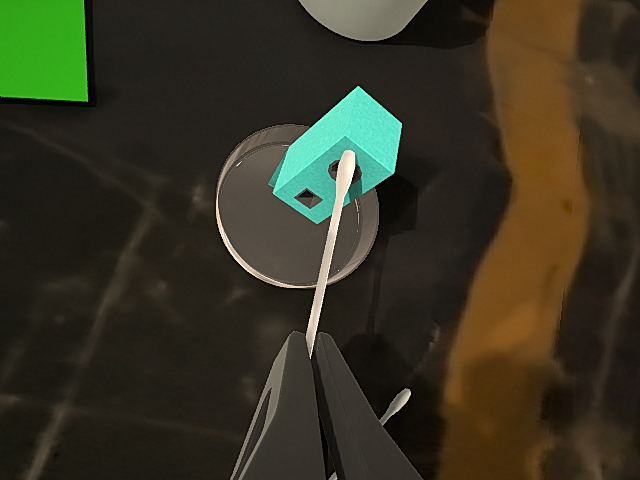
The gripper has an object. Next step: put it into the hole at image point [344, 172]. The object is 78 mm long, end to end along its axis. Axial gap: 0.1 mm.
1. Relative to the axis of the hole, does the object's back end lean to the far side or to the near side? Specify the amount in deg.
Far side, 16°
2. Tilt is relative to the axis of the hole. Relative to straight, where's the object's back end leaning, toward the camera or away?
It's leaning away from the camera.
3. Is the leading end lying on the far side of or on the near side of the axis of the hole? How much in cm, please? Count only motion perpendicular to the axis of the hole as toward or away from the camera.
Near side, 0.95 cm
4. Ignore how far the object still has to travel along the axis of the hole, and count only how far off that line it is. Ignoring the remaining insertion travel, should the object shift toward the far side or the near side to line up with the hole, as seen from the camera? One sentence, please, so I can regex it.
It should shift toward the far side.
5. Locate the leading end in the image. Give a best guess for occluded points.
(350, 150)
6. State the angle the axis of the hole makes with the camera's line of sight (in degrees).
45°
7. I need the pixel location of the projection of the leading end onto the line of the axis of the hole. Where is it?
(344, 172)
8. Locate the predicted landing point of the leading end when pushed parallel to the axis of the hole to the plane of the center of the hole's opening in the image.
(350, 149)
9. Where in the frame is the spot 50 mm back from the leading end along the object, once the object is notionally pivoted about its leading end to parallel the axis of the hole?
(315, 290)
